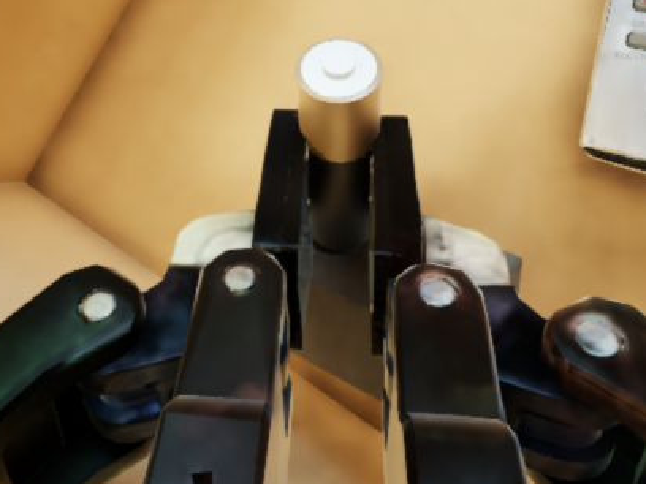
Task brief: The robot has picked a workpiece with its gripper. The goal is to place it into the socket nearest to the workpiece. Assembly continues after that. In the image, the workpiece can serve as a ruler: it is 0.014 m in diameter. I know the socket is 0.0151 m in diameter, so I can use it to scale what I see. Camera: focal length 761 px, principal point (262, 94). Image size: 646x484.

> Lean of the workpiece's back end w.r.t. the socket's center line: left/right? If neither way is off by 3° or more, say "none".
none
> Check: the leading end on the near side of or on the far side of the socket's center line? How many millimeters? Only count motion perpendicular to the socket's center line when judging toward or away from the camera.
0.3 mm to the near side
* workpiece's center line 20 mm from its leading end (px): (339, 166)
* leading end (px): (340, 221)
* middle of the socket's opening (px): (339, 231)
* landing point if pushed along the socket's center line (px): (340, 232)
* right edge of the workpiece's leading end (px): (374, 220)
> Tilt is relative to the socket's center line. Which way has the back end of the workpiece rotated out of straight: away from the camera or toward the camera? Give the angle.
Toward the camera, 23°
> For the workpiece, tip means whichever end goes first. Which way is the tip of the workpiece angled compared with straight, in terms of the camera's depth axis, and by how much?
Away from the camera, 23°
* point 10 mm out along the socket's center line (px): (338, 191)
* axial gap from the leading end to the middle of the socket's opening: 2.9 mm
